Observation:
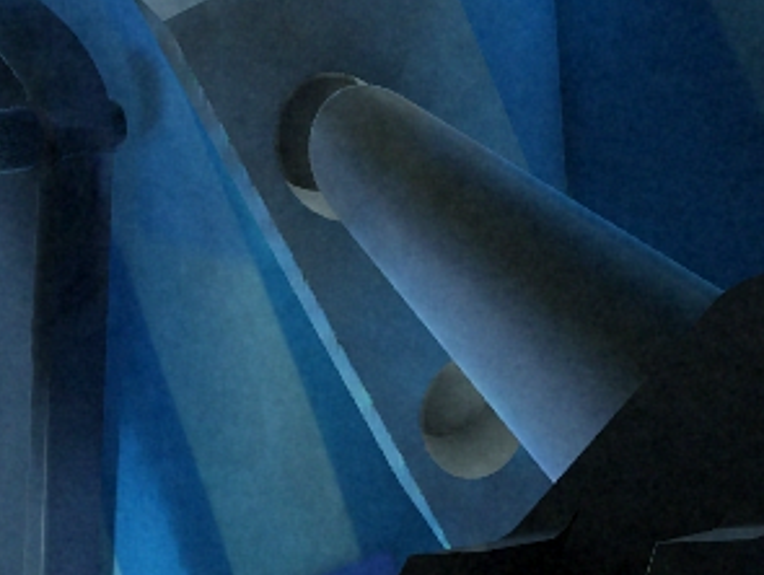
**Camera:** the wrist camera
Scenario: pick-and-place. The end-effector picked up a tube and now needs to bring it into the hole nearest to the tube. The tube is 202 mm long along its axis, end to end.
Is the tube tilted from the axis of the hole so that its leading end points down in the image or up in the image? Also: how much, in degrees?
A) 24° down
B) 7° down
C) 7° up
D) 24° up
B
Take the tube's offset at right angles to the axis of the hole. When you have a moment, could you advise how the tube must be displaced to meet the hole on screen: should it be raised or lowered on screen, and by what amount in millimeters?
Lowered, 2 mm
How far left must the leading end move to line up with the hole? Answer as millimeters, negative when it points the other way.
+2
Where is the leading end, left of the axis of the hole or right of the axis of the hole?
Right
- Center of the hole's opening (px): (341, 148)
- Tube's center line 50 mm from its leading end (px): (461, 235)
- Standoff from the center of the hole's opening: 16 mm
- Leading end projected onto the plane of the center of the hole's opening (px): (350, 139)
